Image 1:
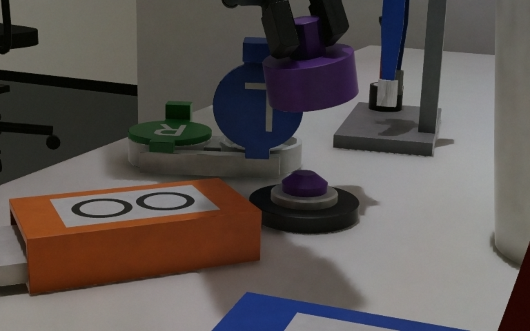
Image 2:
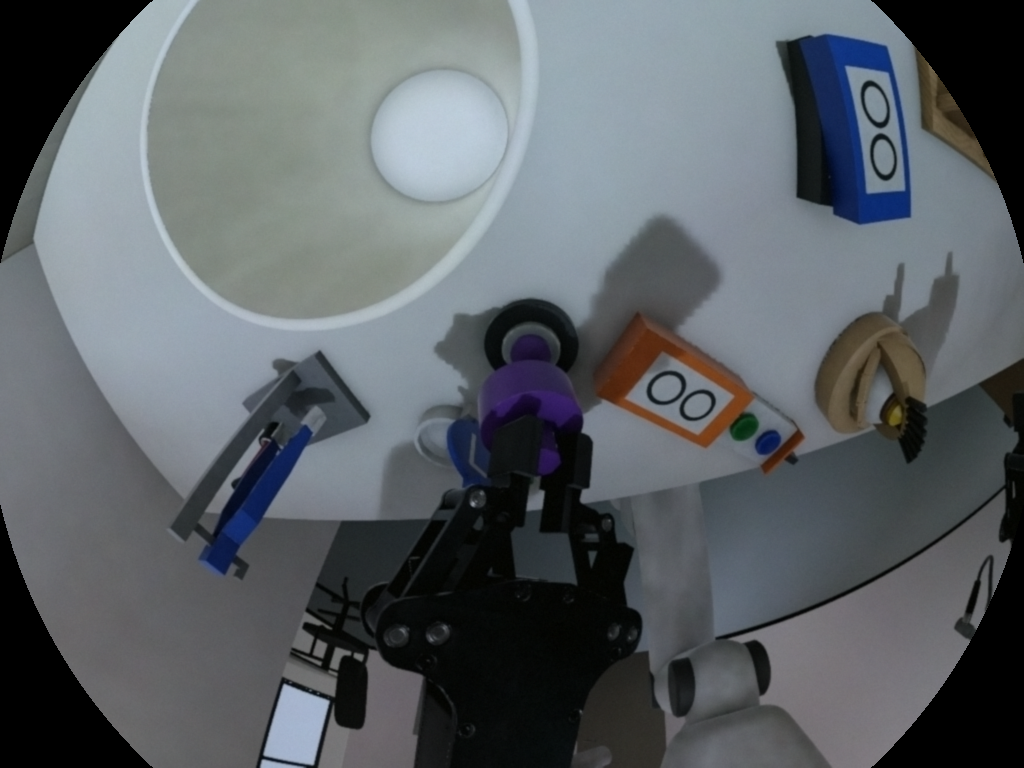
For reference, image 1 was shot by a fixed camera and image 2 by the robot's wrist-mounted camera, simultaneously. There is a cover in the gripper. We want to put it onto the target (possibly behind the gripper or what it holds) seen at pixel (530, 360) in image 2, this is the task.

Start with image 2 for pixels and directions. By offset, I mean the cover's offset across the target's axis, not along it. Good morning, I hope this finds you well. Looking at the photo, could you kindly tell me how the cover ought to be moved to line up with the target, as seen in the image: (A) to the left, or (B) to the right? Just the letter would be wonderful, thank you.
B

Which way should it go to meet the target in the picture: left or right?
Right

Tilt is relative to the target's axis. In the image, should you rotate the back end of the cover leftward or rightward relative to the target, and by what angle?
Leftward, 11.0°

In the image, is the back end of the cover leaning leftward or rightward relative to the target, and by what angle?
Rightward, 11.0°

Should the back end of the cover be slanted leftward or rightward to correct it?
It should be slanted leftward.

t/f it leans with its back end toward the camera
false

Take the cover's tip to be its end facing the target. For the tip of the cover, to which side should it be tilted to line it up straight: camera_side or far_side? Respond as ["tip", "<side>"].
["tip", "far_side"]

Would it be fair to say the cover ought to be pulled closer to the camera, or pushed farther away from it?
pushed

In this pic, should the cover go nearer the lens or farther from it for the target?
Farther
